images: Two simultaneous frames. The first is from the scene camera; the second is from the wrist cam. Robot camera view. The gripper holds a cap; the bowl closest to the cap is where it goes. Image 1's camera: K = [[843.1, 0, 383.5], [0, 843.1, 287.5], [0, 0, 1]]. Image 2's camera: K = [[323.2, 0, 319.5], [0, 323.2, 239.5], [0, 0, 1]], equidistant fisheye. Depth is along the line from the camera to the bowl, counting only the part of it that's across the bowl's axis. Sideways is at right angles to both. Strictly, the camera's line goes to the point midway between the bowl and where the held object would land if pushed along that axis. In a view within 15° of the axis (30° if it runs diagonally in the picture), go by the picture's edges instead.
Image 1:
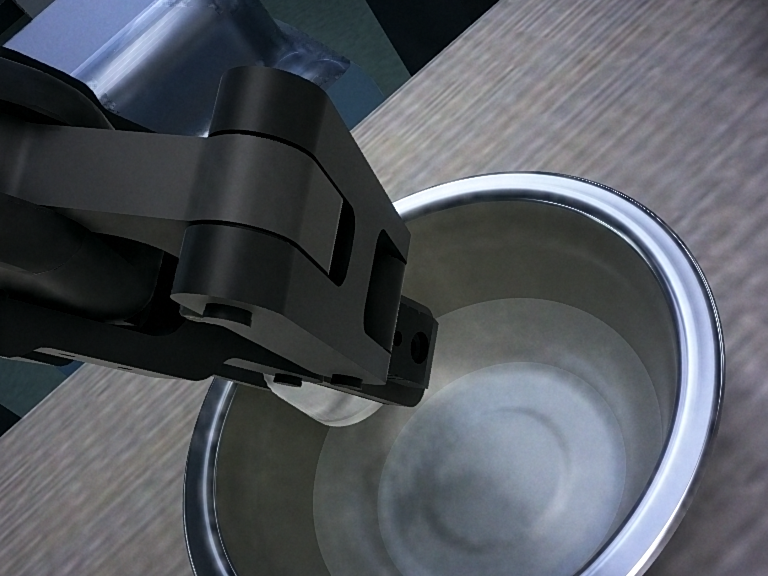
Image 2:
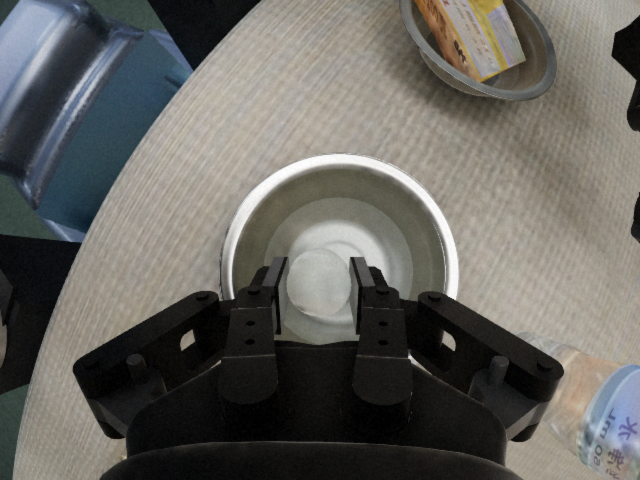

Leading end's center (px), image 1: (351, 363)
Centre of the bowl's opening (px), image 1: (416, 386)
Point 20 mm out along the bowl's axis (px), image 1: (374, 339)
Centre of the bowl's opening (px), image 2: (342, 275)
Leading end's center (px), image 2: (319, 278)
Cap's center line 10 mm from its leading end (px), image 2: (318, 283)
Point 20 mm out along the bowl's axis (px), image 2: (344, 277)
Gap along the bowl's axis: 10.4 mm
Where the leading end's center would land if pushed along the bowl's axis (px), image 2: (319, 277)
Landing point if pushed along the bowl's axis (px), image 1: (373, 386)
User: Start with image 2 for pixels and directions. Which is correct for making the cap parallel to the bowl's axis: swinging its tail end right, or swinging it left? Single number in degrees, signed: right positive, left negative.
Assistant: 1
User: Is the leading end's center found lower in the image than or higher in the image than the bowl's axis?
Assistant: Lower
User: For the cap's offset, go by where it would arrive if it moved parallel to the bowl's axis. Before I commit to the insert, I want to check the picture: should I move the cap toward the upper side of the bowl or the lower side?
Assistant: Move it toward the upper side in the picture.
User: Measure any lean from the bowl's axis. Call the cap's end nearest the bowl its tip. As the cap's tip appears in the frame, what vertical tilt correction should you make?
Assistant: Tip tilted down
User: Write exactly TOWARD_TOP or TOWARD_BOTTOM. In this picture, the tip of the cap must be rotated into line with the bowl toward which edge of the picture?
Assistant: TOWARD_BOTTOM
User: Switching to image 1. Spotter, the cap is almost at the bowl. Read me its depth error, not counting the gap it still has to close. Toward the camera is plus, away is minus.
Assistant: -9.6 mm
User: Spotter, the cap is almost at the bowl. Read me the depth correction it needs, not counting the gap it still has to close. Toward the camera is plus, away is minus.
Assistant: +9.6 mm
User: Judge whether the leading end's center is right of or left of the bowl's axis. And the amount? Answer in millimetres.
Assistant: 7.4 mm left
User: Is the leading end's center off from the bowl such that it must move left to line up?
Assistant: No
